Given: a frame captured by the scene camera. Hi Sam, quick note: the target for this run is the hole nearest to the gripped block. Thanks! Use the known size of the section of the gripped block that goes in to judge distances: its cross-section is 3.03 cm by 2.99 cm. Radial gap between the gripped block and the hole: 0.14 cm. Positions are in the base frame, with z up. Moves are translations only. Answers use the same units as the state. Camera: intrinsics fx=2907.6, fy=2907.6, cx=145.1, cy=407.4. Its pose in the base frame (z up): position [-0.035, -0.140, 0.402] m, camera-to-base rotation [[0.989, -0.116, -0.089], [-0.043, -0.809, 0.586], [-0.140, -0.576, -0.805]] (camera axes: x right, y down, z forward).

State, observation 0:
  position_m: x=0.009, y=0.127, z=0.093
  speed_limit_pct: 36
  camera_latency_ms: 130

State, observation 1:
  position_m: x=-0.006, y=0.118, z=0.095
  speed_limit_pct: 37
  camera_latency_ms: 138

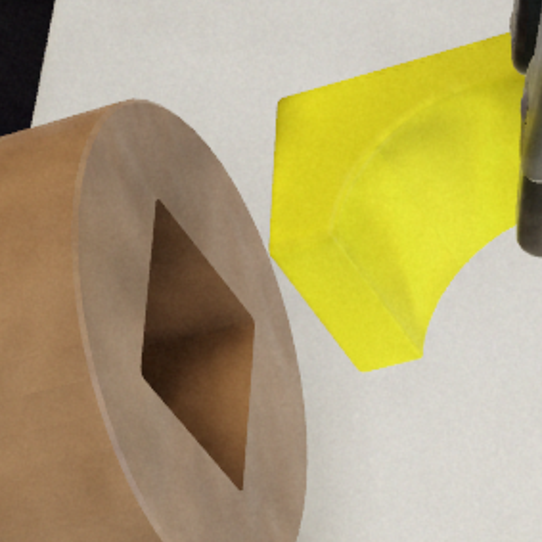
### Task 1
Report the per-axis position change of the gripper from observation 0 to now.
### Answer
x=-0.015, y=-0.009, z=0.002

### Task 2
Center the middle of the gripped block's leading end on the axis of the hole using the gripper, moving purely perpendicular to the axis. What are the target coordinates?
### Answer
x=-0.003, y=0.112, z=0.085
